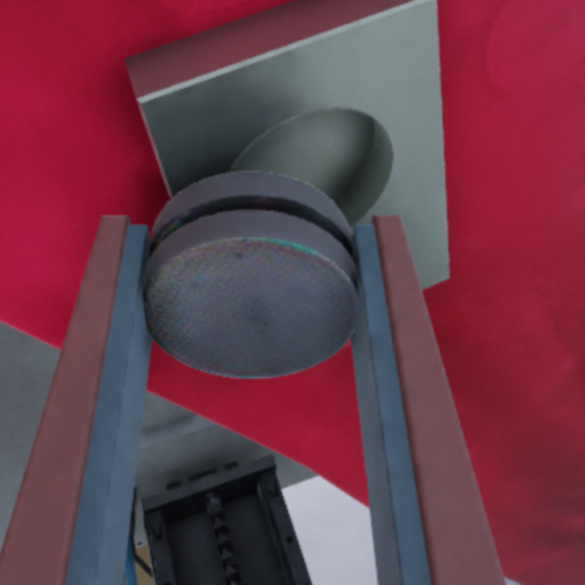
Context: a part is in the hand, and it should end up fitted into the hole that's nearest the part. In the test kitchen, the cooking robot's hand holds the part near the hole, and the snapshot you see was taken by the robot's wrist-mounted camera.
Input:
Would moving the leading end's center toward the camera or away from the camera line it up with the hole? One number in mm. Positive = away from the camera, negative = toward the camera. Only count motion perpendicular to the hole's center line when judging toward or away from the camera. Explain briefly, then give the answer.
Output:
Leading end at (251, 243), hole at (309, 184)
Gap along the axis ≈ 9.5 mm
Pushed straight in, it lands at (234, 202)
Its miss has a component of 18.6 px toward the camera
Scale that way ≈ 3.81 px/mm
Offset = 18.6 / 3.81 = 4.9 mm
So: 4.9

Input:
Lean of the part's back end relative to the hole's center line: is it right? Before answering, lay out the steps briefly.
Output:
Leading end at (251, 243)
10 mm back along its center line: (250, 297)
If it were straight, that would be at (271, 293)
The difference has a component of 20.5 px left
At about 6.63 px/mm, that's 20.5 / 6.63 = 3.1 mm
Its back end leans asin(3.1 / 10) = 18° that way, so its leading end points right
So: No
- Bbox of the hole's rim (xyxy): [219, 107, 392, 253]
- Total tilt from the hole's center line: 19 degrees
